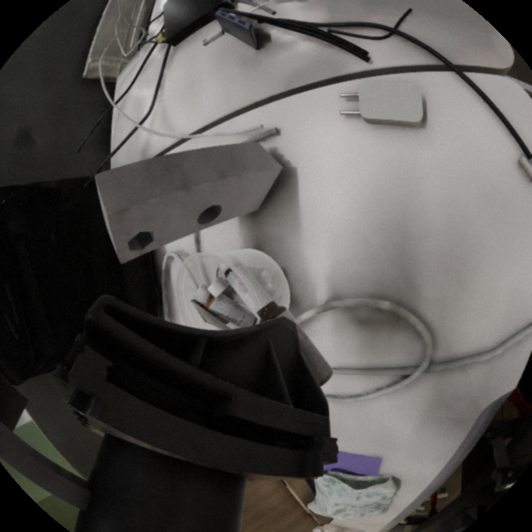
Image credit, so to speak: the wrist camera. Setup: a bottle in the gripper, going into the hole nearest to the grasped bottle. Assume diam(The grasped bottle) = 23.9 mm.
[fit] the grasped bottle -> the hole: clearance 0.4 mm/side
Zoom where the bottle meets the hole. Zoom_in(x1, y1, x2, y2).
zoom_in(100, 120, 360, 380)
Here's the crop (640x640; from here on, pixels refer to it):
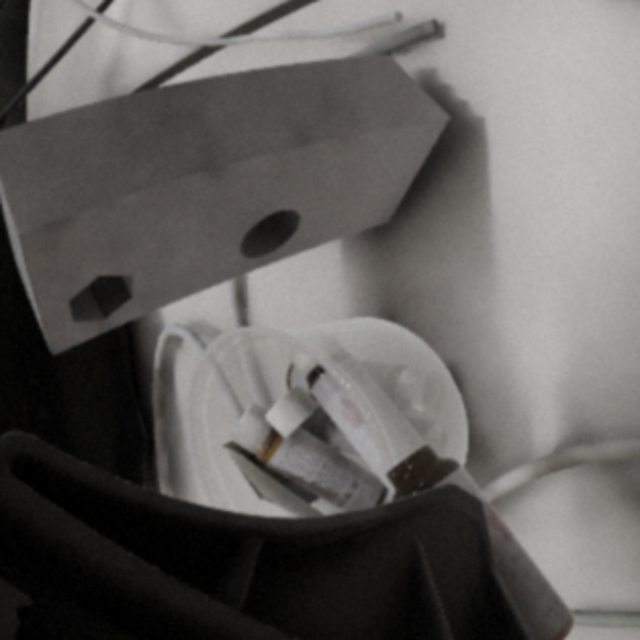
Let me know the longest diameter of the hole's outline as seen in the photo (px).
70 px
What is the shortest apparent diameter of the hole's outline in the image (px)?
33 px
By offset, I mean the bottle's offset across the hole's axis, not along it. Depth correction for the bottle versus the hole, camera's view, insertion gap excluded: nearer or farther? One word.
farther
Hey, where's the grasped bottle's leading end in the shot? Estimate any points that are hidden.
[407, 459]
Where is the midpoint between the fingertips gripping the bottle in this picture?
[433, 516]
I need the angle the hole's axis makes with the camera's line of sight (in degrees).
62°
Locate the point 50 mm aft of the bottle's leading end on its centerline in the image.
[506, 592]
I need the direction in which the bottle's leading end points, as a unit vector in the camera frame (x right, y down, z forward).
[-0.59, -0.79, 0.20]
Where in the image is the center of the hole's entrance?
[270, 234]
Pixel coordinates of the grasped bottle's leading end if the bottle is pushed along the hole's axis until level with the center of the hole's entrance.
[248, 230]
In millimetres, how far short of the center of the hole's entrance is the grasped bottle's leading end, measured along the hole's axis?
91 mm
